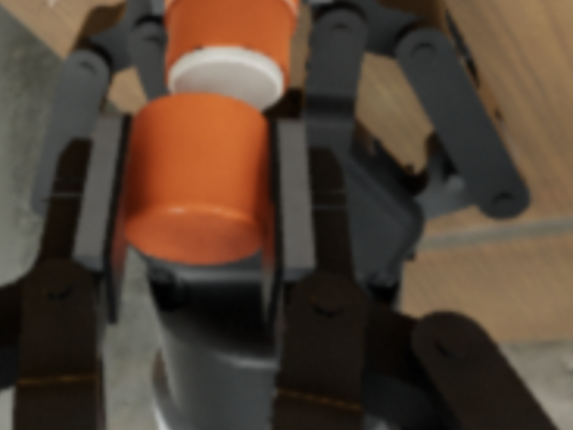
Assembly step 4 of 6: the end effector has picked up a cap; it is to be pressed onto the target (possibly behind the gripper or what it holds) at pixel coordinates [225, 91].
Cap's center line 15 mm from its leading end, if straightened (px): (195, 194)
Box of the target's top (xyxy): [169, 58, 283, 120]
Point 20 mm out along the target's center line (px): (220, 180)
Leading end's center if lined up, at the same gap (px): (224, 117)
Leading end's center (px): (199, 128)
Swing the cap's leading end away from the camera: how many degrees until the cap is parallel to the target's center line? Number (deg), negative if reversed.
0.3
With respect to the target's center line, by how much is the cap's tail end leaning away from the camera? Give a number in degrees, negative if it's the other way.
0.3
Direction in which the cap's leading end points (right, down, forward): [0.10, -0.89, 0.43]
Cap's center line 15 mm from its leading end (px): (196, 195)
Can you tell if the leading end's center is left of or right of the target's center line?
Left
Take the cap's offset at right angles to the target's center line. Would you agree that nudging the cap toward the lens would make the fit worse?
No
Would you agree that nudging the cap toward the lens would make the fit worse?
No
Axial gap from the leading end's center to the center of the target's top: 6.2 mm
